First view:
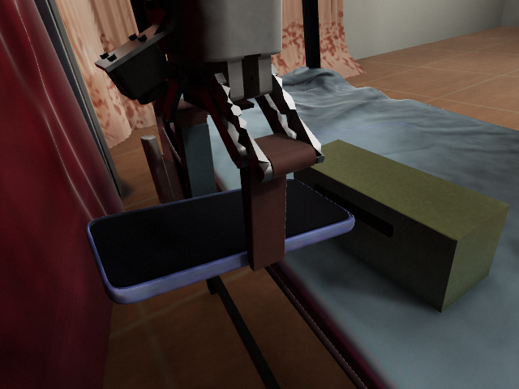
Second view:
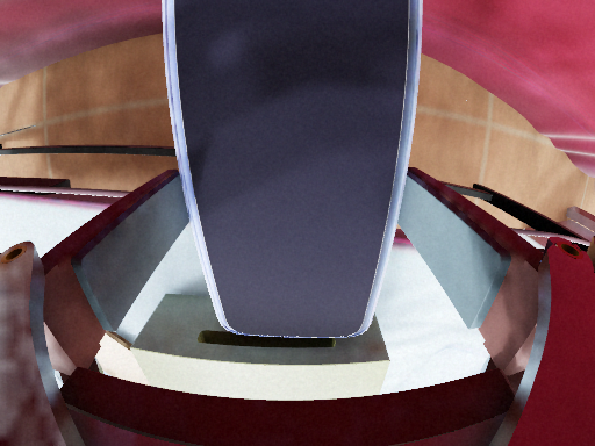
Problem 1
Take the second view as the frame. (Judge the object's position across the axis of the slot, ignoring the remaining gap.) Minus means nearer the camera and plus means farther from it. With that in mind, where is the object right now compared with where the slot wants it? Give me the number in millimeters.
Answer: -5.1 mm

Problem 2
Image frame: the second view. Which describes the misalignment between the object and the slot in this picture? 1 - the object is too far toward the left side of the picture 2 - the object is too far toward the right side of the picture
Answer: 2

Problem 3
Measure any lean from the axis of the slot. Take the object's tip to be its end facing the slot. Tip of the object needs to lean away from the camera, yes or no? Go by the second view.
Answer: No

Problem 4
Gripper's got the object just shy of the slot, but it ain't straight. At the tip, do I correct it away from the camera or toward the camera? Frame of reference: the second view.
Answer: Toward
